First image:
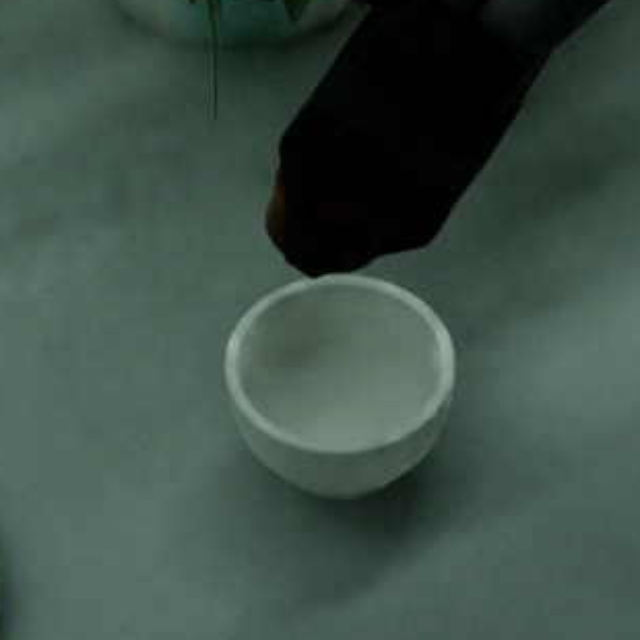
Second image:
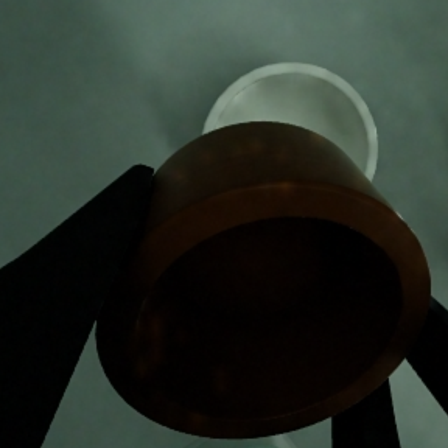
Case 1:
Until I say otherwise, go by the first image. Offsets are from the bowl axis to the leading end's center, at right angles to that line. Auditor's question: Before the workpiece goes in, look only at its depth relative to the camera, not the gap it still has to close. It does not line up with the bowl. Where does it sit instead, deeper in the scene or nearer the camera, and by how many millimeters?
Nearer the camera, 25 mm

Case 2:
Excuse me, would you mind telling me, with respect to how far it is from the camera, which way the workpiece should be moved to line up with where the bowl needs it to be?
Farther from the camera

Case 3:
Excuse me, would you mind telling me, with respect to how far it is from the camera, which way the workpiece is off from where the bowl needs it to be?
Too near the camera

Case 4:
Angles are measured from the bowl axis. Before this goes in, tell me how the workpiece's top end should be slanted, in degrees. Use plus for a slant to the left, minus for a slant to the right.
+13°

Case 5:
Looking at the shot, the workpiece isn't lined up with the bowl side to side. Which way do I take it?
Right

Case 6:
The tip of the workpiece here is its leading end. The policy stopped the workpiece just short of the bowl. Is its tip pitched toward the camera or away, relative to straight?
Its tip is pitched toward the camera.
